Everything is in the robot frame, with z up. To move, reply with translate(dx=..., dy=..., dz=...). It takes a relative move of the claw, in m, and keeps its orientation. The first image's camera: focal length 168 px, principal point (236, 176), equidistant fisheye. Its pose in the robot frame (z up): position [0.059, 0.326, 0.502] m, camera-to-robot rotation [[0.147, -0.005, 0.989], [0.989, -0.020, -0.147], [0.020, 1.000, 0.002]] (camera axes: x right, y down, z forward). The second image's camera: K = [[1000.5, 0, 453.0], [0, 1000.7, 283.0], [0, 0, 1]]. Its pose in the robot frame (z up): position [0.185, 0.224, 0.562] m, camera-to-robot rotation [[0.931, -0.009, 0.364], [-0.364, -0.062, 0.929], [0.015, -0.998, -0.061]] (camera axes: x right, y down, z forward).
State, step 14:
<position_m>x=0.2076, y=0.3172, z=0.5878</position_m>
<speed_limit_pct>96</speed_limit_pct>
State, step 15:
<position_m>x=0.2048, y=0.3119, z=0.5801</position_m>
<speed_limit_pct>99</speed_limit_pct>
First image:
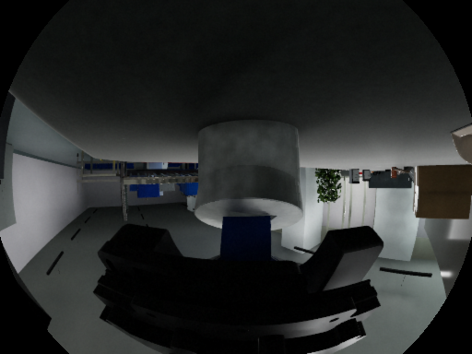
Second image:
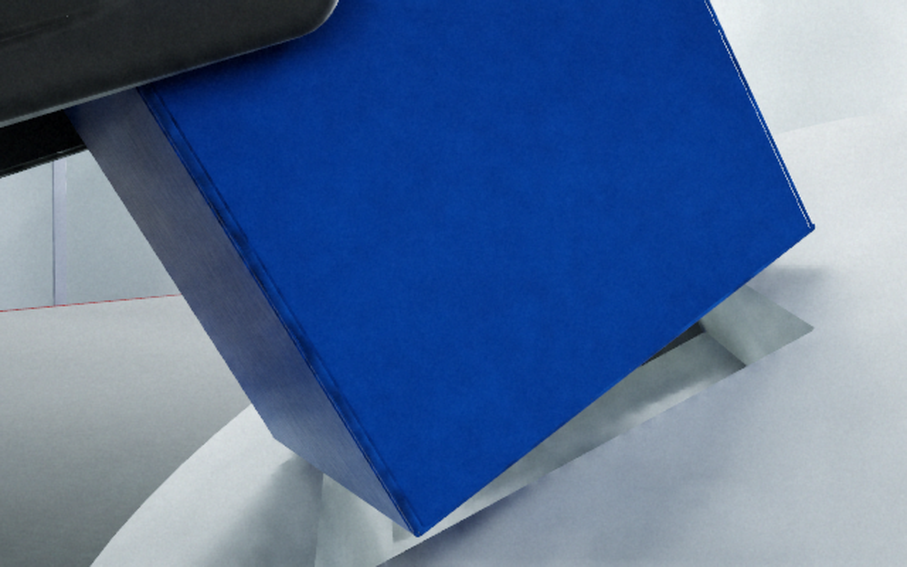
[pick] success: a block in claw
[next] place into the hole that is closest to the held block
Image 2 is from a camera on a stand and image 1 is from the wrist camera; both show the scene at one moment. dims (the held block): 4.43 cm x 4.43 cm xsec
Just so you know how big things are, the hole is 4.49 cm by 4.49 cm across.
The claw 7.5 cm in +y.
translate(dx=0.0000, dy=0.0750, dz=0.0000)

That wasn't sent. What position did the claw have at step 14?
x=0.2076, y=0.3172, z=0.5878
